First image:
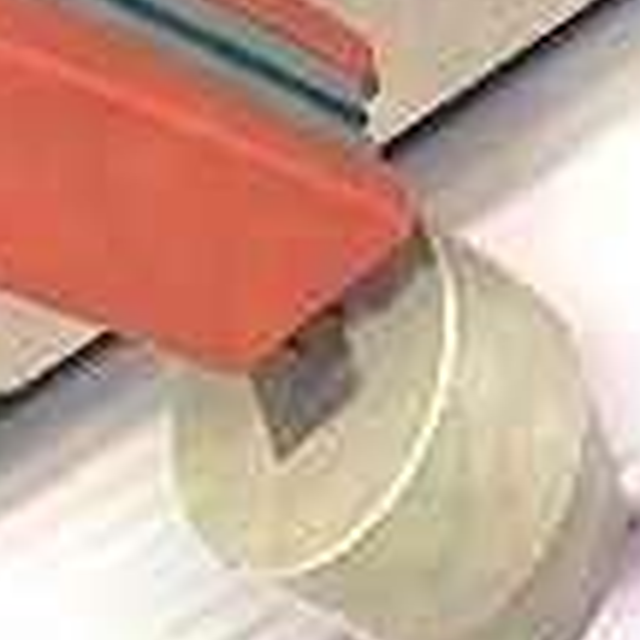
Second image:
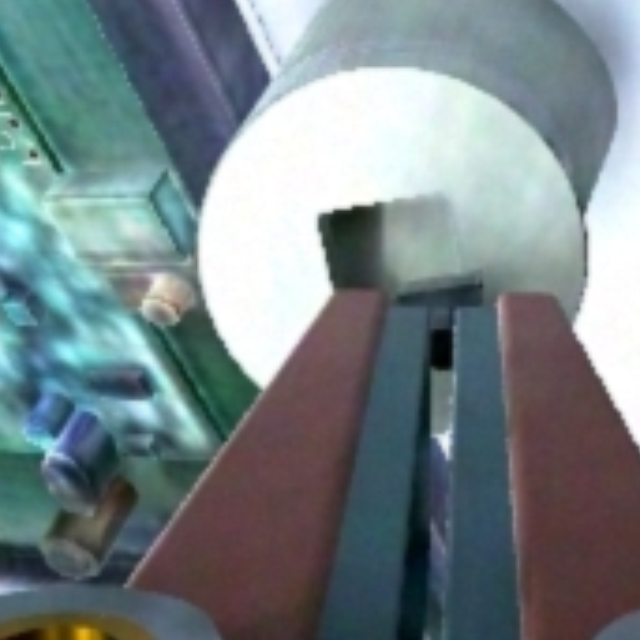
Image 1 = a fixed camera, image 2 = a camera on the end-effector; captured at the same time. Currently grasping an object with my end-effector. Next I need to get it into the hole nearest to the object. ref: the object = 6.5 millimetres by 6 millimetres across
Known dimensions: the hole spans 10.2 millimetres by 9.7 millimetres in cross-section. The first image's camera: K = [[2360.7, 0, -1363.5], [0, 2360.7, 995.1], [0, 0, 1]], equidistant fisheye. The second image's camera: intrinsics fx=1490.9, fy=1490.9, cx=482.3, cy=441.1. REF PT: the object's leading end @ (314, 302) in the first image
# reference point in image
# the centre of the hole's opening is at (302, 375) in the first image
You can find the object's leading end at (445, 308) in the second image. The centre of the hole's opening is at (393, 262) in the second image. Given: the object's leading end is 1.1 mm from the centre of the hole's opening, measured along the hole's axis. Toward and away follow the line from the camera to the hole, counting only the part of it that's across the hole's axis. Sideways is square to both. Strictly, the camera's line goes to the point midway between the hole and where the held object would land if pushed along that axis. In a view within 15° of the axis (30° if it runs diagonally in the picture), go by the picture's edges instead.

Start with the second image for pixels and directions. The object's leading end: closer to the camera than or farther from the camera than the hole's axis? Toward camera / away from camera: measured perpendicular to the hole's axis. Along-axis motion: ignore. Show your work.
The second image: leading end at (445, 308), hole at (393, 262)
The first image: leading end at (314, 302), hole at (302, 375)
Let g be the gap along the axis, d the offset away from the second image's camera, and s the offset to the right in the second image
s ≈ 4.4 mm
In the second image it looks 2.7 mm out along the axis: 0.29 g + 0.96 d - 0.06 s = 2.7
In the first image it looks 1.4 mm out along the axis: 0.78 g - 0.46 d + 0.41 s = 1.4
Solving: g = 1.1 mm, d = 2.8 mm
Answer: farther

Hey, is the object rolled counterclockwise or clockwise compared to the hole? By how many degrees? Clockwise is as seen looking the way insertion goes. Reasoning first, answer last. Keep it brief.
Across its leading end, its midline runs from (404, 314) to (486, 301)
Matched to the hole, that would run from (404, 315) to (486, 300)
So it's rolled about 1° clockwise
Answer: clockwise, 1°

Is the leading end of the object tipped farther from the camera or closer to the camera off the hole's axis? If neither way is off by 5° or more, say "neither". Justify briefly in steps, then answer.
Leading end at (445, 308)
10 mm back along its center line: (443, 347)
If it were straight, that would be at (443, 351)
The difference has a component of 4.6 px closer to the camera
At about 13.19 px/mm, that's 4.6 / 13.19 = 0.3 mm
Its rear end leans asin(0.3 / 10) = 2° that way, so its leading end points farther from the camera
Answer: neither
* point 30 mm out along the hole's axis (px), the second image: (368, 407)
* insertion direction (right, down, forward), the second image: [-0.01, -0.40, 0.92]
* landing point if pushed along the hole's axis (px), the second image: (445, 303)
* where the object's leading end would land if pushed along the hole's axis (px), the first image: (324, 308)

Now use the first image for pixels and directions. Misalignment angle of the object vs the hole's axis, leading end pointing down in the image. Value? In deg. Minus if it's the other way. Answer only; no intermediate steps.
-1
